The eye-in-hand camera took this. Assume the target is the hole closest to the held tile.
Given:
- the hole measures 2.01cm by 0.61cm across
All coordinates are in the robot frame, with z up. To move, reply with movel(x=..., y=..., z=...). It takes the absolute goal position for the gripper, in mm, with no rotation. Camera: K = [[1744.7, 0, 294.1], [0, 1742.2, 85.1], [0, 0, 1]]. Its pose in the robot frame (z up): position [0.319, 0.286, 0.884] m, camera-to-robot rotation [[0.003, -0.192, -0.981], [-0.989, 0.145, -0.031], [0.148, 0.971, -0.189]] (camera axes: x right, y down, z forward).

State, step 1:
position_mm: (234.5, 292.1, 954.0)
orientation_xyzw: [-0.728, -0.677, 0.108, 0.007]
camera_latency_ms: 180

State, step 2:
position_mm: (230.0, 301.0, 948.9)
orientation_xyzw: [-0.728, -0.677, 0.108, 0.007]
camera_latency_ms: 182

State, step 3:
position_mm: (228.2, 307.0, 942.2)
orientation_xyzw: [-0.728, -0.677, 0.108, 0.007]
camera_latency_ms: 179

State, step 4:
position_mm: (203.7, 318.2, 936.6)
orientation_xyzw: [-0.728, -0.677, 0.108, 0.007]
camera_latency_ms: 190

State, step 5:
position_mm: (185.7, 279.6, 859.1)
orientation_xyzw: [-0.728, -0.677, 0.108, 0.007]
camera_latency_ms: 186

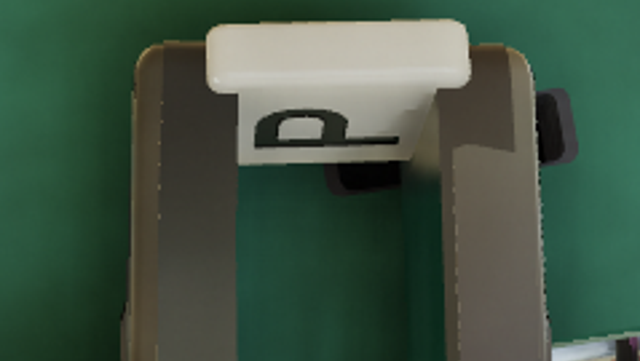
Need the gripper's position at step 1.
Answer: (234.5, 292.1, 954.0)

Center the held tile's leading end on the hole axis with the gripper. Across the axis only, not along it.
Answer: movel(x=185.7, y=267.9, z=859.0)
